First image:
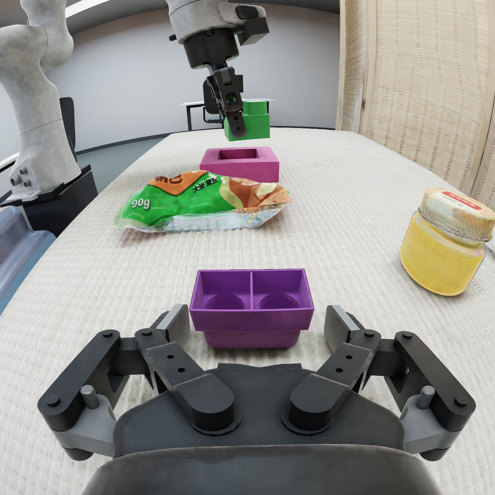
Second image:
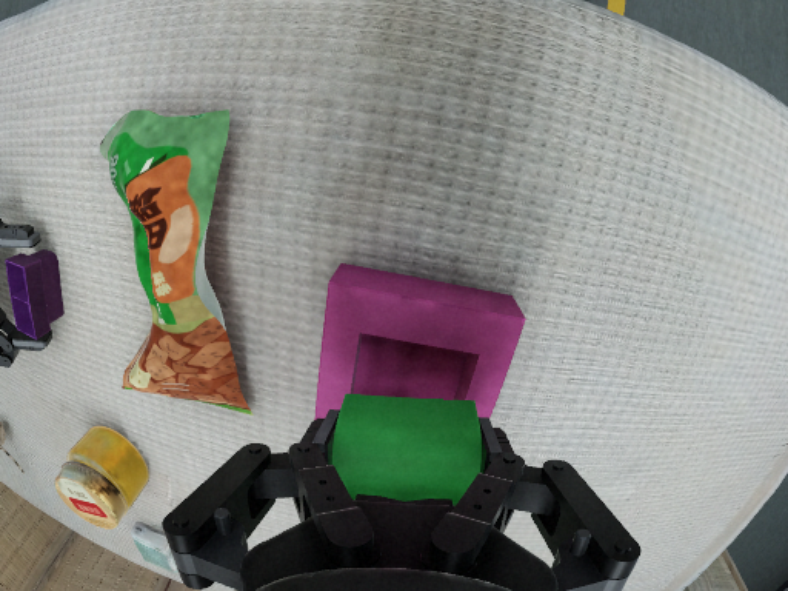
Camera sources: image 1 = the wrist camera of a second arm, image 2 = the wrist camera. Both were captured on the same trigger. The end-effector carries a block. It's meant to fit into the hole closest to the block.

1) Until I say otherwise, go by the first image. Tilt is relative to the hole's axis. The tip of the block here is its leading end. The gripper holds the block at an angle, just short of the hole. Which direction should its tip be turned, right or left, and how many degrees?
Left, 2 degrees

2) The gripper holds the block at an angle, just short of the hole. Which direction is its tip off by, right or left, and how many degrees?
Right, 2 degrees

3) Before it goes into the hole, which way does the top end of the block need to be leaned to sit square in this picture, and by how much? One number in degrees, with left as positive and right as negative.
-2°

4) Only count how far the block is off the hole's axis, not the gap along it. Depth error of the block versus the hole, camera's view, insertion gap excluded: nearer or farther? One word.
farther

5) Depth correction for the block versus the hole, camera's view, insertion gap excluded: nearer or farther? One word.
nearer

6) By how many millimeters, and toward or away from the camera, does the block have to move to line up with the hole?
3 mm toward the camera.

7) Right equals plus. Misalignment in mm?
13 mm
